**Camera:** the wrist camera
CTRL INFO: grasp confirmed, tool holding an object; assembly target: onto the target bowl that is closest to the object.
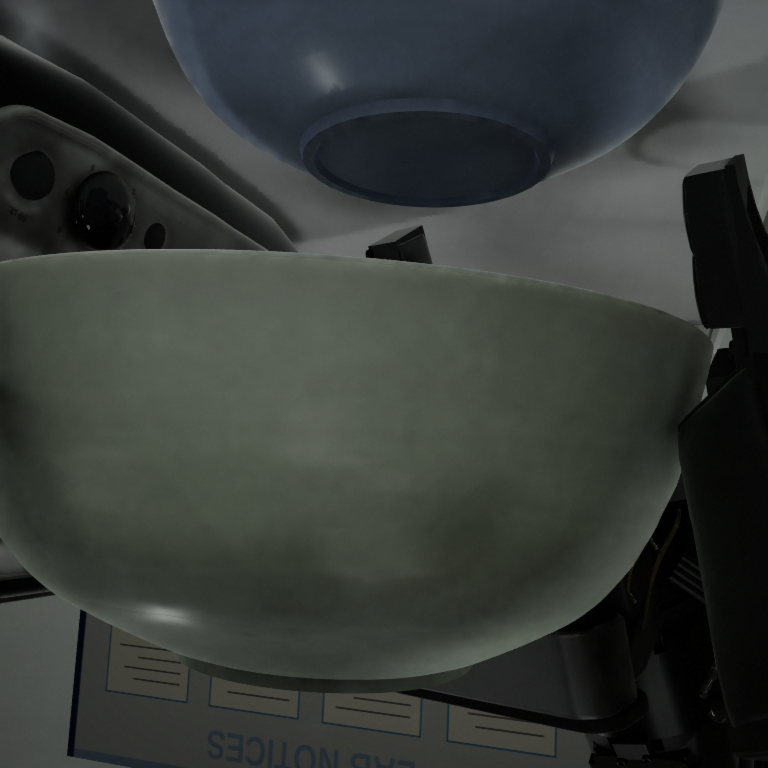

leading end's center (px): [341, 339]
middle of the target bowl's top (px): [425, 166]
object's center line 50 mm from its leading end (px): [322, 609]
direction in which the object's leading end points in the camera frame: [0.06, -0.99, 0.10]
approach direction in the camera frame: [0.05, -0.99, 0.11]
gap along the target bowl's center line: 41.7 mm
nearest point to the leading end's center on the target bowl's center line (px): [417, 356]
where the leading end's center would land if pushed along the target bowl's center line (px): [352, 128]
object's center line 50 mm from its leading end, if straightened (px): [326, 610]

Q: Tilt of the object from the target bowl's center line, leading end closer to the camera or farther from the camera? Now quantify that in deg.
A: closer, 1°

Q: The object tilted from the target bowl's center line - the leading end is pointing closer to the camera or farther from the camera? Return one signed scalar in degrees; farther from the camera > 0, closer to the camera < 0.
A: -1

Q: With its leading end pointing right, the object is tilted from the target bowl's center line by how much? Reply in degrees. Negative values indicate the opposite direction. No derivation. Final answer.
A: 1

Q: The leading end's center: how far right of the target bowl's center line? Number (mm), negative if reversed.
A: -15.4

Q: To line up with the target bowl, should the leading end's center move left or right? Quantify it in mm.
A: right, 15.4 mm

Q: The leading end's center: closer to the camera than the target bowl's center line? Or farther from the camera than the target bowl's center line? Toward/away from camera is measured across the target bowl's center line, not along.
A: closer
